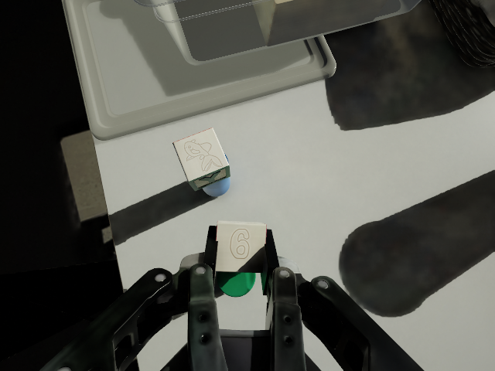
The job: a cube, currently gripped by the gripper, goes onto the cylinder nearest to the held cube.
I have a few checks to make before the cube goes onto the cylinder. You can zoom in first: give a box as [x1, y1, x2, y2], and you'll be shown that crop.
[150, 130, 350, 330]
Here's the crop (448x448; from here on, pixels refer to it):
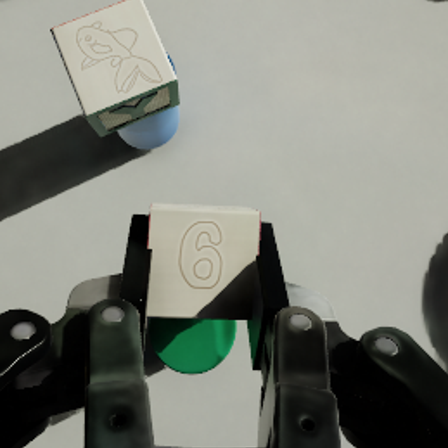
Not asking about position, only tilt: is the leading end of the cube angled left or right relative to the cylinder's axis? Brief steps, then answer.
Leading end at [196, 251]
30 mm back along its center line: [202, 264]
If it were straight, that would be at [196, 249]
The difference has a component of 6.5 px right
At about 3.7 px/mm, that's 6.5 / 3.7 = 1.8 mm
Its rear end leans asin(1.8 / 30) = 3° that way, so its leading end points left
=> left
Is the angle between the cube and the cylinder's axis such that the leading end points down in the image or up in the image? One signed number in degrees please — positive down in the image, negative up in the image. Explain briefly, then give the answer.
Leading end at [196, 251]
30 mm back along its center line: [202, 264]
If it were straight, that would be at [196, 249]
The difference has a component of 15.4 px down in the image
At about 3.79 px/mm, that's 15.4 / 3.79 = 4.1 mm
Its rear end leans asin(4.1 / 30) = 8° that way, so its leading end points up in the image
=> -8
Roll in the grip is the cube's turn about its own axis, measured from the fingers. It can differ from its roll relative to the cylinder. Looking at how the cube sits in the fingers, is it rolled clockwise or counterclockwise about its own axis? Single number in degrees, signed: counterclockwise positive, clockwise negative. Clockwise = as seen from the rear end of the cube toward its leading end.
1
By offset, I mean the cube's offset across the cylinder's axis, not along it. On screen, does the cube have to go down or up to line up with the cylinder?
Down
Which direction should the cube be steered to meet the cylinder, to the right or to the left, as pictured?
It should be steered to the left.
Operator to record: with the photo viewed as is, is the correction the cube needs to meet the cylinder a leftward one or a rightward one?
Leftward
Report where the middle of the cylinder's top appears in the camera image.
[192, 326]
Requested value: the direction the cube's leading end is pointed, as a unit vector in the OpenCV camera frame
[-0.10, 0.09, 0.99]
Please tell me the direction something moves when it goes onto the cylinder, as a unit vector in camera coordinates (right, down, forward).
[-0.04, 0.23, 0.97]
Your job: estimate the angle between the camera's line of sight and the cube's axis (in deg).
8
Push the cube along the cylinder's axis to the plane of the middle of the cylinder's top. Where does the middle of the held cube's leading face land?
[196, 251]
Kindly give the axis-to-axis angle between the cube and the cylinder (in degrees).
8
